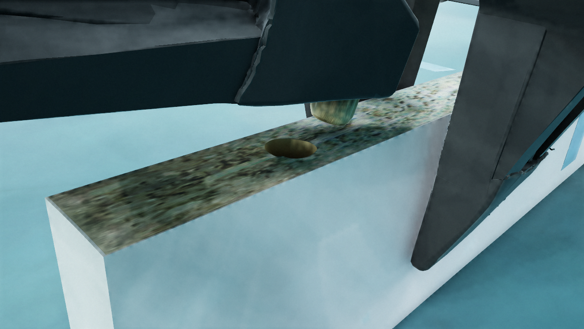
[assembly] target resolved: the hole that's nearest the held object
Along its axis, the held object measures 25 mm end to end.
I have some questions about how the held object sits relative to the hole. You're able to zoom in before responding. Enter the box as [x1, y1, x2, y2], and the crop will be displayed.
[250, 40, 430, 220]
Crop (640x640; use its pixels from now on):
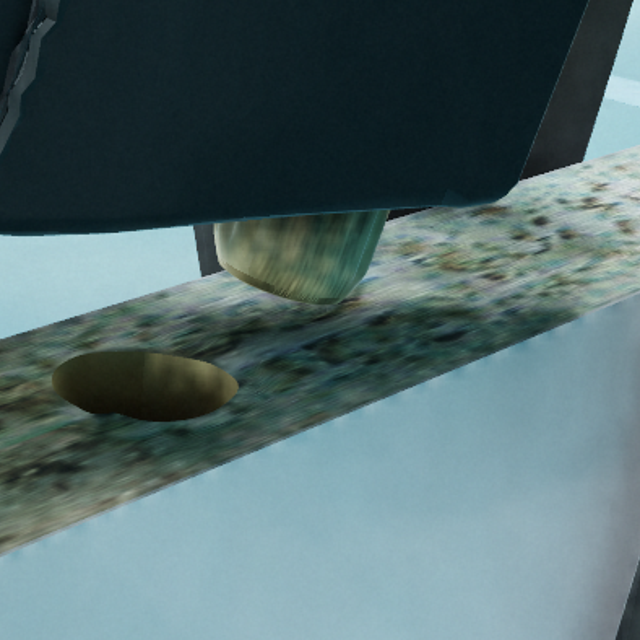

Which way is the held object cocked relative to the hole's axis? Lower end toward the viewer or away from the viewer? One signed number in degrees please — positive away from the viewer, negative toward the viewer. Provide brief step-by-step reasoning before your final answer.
If it were straight, the held object would be seen about 70° from end-on
It's seen about 77° from end-on
Its top leans 77 - 70 = 7° away from the viewer, so its lower end points toward the viewer
Answer: -7

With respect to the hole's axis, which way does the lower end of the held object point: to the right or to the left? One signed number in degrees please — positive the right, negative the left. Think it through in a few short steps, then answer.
Lower end at [278, 284]
10 mm back along its center line: [347, 79]
If it were straight, that would be at [300, 74]
The difference has a component of 48.2 px to the right
At about 22.21 px/mm, that's 48.2 / 22.21 = 2.2 mm
Its top leans asin(2.2 / 10) = 13° that way, so its lower end points to the left
Answer: -13

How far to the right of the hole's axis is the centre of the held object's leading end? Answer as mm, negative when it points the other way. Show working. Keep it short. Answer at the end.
Lower end at [278, 284], hole at [145, 384]
Gap along the axis ≈ 2.9 mm
Pushed straight in, it lands at [272, 341]
Its miss has a component of 122.7 px to the right
Scale that way ≈ 21.51 px/mm
Offset = 122.7 / 21.51 = 5.7 mm
Answer: 5.7

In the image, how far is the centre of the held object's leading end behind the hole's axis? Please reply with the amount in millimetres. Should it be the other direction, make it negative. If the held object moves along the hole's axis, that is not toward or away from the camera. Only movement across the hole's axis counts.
6.3

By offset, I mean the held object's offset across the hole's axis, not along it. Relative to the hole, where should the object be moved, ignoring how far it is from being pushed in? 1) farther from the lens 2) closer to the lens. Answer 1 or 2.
2
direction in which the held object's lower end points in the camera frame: [-0.29, 0.90, 0.33]
